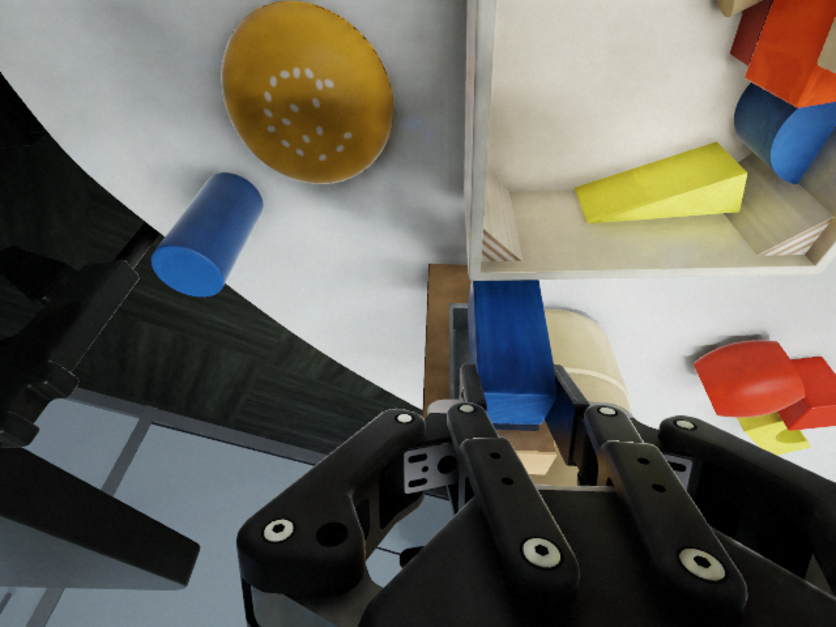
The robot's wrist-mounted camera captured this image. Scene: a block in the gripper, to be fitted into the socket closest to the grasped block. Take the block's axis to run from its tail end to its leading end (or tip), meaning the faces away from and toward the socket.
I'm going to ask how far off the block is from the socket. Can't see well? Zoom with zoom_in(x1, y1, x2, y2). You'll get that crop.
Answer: zoom_in(400, 240, 640, 480)
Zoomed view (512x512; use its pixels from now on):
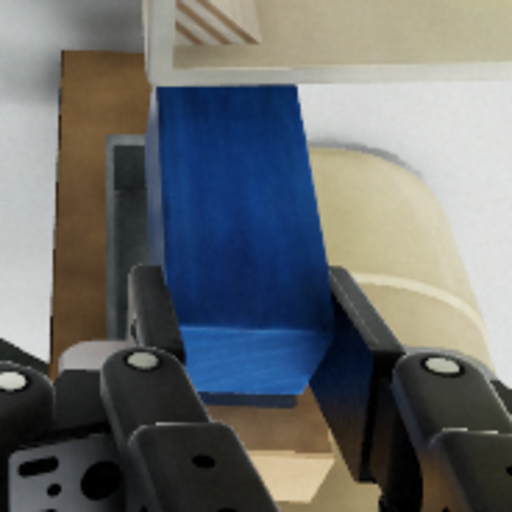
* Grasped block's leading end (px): (216, 257)
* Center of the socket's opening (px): (189, 253)
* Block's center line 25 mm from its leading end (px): (235, 193)
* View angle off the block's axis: 31 degrees
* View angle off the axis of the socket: 38 degrees
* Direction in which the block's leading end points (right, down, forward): [0.02, 0.58, 0.81]
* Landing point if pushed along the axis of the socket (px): (213, 269)
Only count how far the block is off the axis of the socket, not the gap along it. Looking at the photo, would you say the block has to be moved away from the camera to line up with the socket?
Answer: Yes
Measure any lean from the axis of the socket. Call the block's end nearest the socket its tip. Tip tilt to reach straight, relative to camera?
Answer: 7° toward the camera.
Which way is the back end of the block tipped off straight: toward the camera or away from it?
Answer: The back end is tipped toward the camera.
